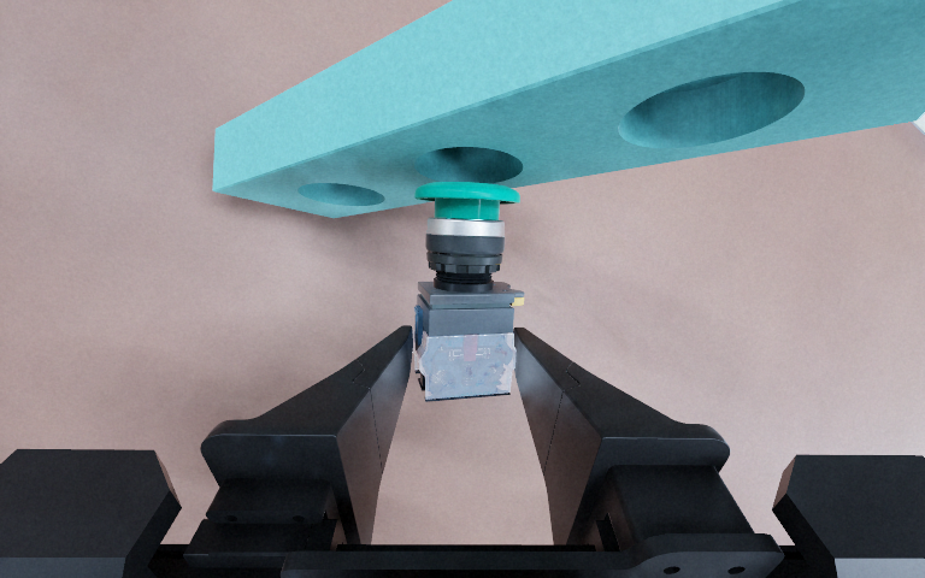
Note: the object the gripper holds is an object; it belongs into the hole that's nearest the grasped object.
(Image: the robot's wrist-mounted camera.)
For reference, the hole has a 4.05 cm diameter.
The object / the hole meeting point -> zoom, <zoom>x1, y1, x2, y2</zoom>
<zoom>270, 60, 720, 510</zoom>
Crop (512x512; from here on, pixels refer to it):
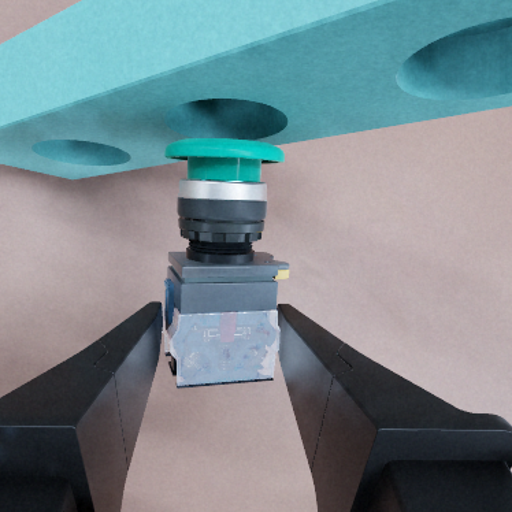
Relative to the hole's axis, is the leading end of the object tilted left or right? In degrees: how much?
right, 1°
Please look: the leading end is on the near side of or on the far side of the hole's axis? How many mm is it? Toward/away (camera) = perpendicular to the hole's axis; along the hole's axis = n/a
near side, 1.7 mm
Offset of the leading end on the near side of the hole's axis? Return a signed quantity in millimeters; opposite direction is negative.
1.7
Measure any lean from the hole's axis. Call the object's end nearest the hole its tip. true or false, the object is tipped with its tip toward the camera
true
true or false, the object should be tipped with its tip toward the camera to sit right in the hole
false
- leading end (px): (224, 140)
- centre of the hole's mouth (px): (225, 123)
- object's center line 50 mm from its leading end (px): (218, 289)
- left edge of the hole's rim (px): (164, 121)
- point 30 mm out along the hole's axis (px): (223, 213)
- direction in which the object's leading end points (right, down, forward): [0.04, -0.98, -0.17]
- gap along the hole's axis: 6.3 mm
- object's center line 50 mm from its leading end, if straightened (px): (220, 294)
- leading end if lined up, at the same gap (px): (225, 142)
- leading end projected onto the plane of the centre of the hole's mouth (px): (225, 121)
